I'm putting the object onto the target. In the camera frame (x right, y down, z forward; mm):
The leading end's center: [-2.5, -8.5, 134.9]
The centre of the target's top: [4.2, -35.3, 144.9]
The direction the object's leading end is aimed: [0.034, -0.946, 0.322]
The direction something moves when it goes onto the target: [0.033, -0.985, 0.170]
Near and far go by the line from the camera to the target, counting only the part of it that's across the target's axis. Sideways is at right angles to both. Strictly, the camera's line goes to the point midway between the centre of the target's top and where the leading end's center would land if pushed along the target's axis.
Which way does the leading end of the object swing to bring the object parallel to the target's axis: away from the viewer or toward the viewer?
toward

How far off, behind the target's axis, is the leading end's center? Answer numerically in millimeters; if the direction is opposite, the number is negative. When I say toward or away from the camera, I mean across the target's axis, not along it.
-5.3

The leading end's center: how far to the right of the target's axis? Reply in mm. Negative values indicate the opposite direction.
-5.8
